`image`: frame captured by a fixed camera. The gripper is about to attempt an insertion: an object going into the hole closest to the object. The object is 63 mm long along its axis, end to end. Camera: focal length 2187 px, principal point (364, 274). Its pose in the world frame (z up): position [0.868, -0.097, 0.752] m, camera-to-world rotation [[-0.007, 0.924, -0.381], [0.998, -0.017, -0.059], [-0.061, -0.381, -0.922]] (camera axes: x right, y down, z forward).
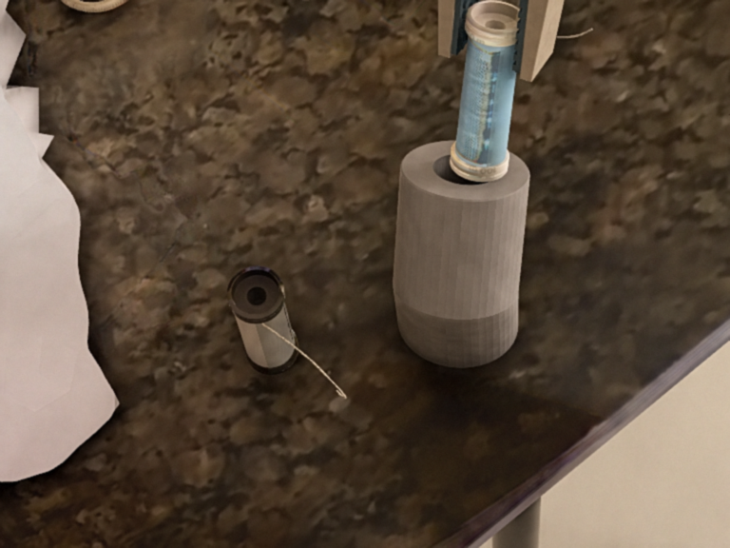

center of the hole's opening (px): (465, 169)
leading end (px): (478, 165)
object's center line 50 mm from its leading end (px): (493, 43)
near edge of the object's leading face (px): (476, 182)
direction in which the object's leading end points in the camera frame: [-0.07, 0.79, 0.61]
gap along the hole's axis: 1 mm
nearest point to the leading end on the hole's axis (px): (465, 165)
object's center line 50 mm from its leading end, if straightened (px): (489, 34)
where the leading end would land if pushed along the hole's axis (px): (478, 169)
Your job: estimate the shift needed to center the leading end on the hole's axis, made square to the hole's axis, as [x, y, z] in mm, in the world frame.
[0.0, -4.4, 0.5]
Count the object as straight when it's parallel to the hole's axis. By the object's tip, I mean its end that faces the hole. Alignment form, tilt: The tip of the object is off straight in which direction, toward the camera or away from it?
The tip is off straight by 8° away from the camera.
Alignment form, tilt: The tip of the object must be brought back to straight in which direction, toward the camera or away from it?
The tip must be brought back 8° toward the camera.
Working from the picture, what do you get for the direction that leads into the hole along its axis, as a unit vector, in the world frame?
[0.60, -0.10, -0.79]
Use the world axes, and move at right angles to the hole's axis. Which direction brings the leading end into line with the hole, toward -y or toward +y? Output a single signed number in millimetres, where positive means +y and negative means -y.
-4
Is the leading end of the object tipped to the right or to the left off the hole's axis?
left
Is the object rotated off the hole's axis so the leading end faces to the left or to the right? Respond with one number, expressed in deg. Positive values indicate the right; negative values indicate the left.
-2
